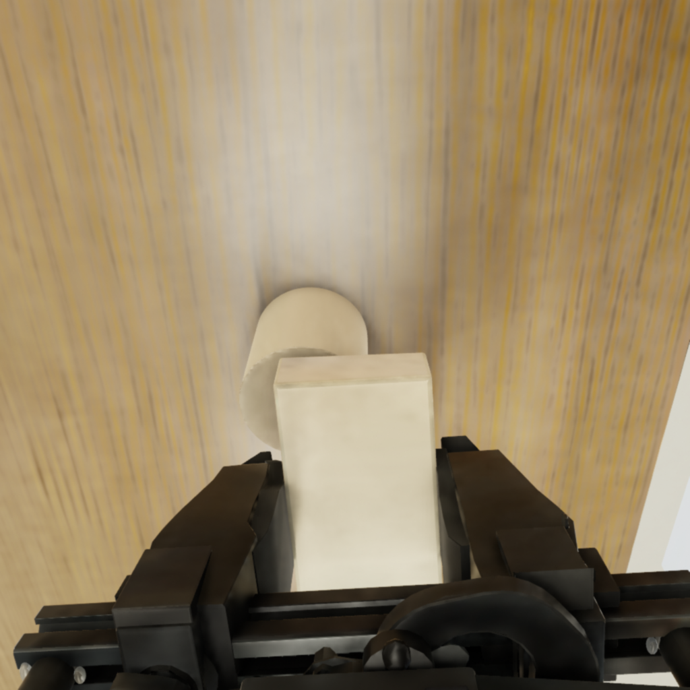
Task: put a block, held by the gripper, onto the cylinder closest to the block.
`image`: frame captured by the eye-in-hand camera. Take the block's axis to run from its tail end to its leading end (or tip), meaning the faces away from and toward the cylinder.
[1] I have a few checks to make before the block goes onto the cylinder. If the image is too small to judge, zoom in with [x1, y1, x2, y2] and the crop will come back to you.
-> [180, 280, 580, 680]
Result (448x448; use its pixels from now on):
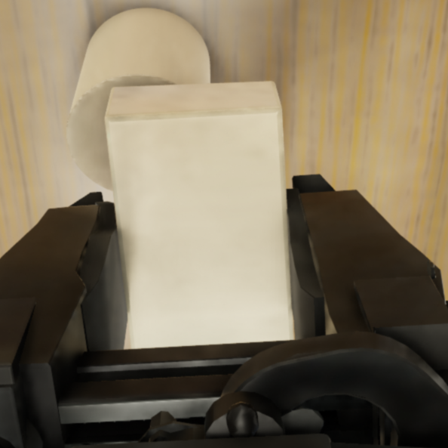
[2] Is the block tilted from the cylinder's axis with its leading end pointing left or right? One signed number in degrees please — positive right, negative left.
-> 1
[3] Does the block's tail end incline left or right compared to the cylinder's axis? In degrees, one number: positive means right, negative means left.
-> -1
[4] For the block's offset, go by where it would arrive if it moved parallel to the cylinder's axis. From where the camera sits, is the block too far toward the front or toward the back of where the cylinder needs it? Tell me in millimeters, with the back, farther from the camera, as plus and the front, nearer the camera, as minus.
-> +13 mm
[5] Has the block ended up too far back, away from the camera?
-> Yes
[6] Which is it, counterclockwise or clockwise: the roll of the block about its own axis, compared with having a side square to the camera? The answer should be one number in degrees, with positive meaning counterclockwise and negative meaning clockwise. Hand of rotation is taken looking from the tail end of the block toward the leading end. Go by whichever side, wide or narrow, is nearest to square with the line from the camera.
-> 4
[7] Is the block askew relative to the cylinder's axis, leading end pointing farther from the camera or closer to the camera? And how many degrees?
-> farther, 12°
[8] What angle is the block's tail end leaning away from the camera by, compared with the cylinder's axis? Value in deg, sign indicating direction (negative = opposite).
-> -12
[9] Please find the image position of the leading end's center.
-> [205, 228]
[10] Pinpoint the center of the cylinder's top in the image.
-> [138, 139]
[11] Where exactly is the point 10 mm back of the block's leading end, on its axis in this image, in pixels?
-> [205, 256]
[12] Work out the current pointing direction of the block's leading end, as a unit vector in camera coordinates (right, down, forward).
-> [0.03, -0.32, 0.95]
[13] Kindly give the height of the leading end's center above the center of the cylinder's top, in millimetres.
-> 11 mm
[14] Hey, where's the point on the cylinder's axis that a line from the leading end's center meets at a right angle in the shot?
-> [134, 173]
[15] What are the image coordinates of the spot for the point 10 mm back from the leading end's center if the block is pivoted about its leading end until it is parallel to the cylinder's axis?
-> [205, 265]
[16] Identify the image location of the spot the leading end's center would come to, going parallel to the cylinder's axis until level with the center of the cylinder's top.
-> [204, 192]
